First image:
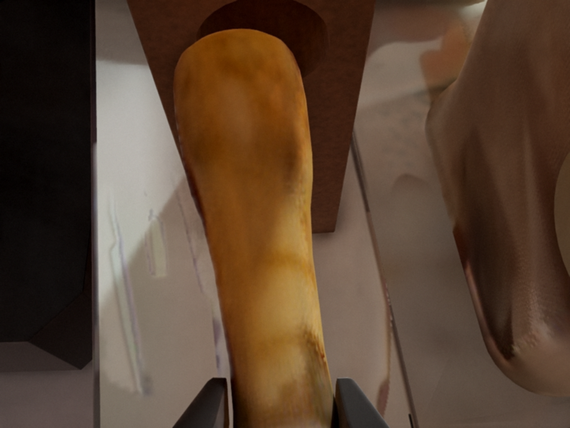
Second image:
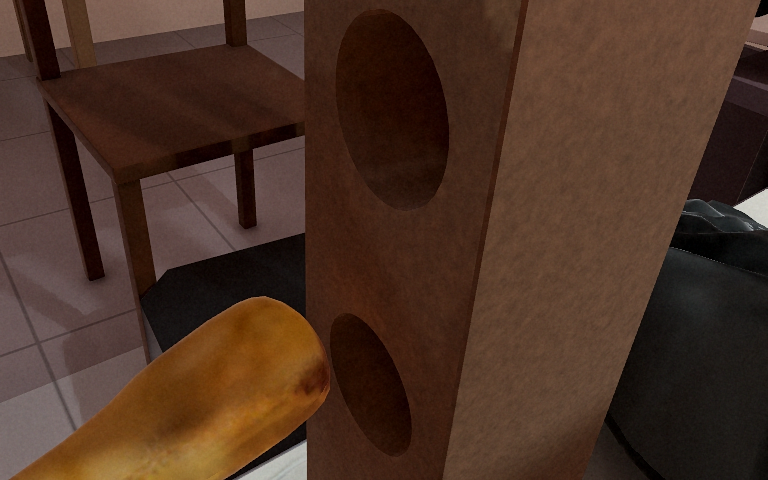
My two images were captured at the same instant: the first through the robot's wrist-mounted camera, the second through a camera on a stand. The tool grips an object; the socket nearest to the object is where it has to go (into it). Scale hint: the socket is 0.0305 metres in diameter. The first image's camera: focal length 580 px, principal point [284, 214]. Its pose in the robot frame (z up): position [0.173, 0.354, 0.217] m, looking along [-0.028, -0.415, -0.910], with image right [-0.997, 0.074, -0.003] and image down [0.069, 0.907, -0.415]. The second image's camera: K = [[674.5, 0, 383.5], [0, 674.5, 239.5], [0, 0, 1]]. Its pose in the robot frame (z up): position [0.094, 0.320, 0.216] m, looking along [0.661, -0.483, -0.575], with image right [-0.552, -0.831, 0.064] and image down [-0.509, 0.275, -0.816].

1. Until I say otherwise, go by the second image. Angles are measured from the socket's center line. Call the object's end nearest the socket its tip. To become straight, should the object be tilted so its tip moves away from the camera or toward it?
It should be tilted so its tip moves away from the camera.
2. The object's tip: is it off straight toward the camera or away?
Toward, by 10°.
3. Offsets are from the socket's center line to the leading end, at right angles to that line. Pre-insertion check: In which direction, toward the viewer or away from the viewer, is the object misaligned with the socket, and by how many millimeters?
Toward the viewer, 6.3 mm
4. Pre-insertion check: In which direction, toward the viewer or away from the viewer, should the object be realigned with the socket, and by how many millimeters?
Away from the viewer, 6.3 mm
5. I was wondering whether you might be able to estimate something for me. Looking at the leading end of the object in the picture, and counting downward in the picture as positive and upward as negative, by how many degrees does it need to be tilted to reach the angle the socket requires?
+14°
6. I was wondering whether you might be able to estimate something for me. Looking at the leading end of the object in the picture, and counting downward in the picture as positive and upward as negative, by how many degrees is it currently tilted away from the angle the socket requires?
-14°
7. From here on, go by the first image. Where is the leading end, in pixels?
[231, 42]
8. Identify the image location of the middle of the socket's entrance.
[262, 47]
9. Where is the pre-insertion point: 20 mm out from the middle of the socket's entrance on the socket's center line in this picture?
[268, 121]
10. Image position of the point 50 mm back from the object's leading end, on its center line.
[267, 294]
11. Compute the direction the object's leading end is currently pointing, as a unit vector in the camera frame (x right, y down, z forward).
[-0.15, -0.98, 0.14]
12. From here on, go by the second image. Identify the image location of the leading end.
[310, 333]
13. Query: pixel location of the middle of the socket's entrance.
[367, 384]
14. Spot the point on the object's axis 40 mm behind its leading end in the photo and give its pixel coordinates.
[117, 470]
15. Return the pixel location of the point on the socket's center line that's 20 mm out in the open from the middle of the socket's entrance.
[277, 424]
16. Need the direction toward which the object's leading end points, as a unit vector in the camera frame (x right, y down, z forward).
[0.77, -0.53, 0.35]
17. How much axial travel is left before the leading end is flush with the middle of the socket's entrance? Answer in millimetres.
9.8 mm
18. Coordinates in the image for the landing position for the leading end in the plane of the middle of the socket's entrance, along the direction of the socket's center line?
[353, 316]
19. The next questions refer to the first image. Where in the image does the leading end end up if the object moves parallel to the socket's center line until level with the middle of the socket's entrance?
[229, 4]
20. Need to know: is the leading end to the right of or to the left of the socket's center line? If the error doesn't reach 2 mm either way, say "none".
left
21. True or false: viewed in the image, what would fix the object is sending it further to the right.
True
